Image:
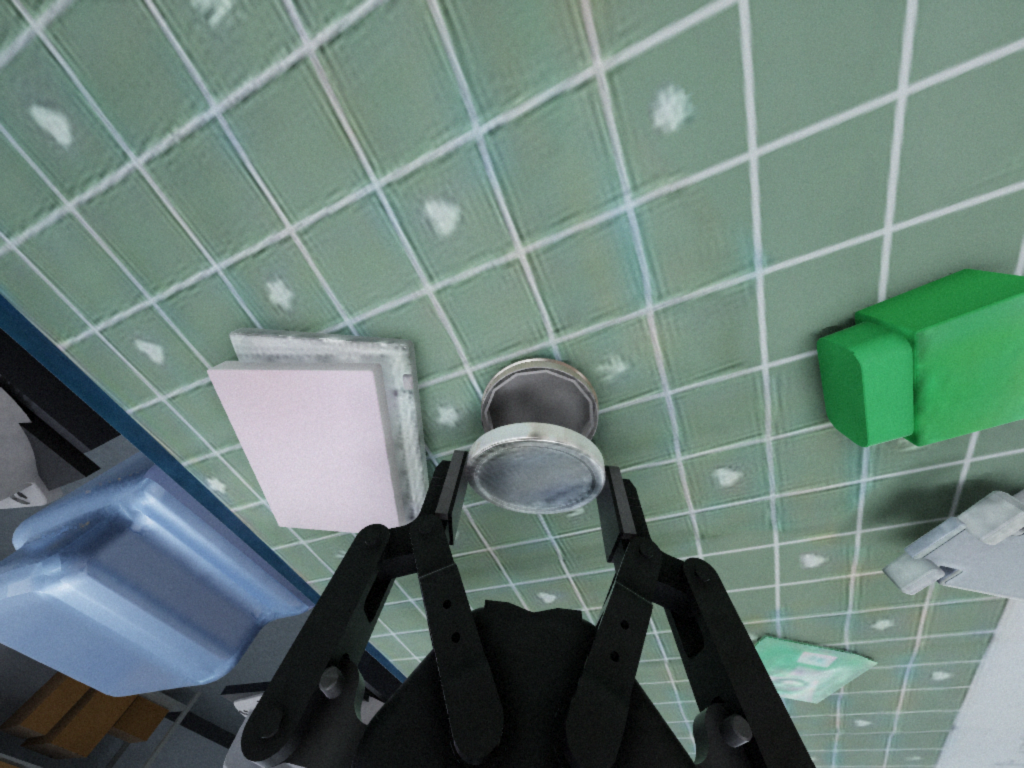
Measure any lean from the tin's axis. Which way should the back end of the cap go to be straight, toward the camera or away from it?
Toward the camera, by 15°.
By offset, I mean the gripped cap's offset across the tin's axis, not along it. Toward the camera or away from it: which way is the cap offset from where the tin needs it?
Away
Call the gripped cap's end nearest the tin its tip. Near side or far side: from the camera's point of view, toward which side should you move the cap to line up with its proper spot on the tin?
Near side
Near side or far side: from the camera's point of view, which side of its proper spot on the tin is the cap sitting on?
Far side
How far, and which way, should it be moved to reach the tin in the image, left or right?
1 mm right
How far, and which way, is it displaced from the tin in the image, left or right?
1 mm left
